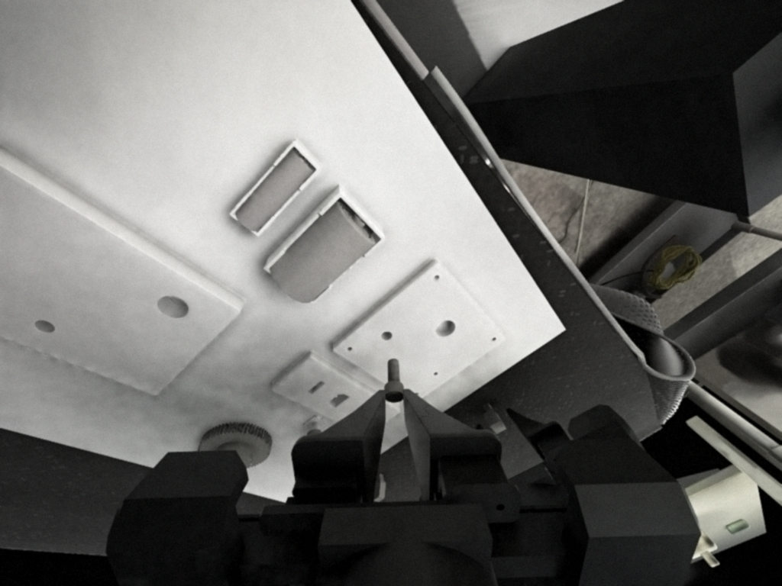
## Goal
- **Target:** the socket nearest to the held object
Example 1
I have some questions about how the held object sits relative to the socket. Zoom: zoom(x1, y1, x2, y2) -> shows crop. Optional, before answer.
zoom(330, 290, 430, 390)
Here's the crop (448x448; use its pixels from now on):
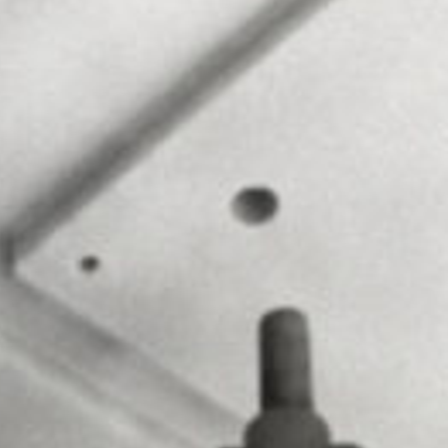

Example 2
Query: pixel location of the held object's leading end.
(283, 324)

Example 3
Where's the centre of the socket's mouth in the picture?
(254, 206)

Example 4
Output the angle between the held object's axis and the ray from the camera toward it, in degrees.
49

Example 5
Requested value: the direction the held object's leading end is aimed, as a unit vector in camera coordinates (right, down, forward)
[-0.02, -0.58, 0.81]

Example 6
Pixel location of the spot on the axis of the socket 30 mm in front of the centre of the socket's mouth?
(284, 326)

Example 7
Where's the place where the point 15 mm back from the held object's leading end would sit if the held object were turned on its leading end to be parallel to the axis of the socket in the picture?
(301, 396)

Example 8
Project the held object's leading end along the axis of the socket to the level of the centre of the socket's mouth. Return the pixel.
(252, 199)

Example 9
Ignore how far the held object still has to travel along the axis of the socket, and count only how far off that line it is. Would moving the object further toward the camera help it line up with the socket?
No

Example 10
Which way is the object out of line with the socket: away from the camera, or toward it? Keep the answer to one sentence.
It is out of line toward the camera.

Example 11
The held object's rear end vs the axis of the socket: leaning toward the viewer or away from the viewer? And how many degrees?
2 degrees away
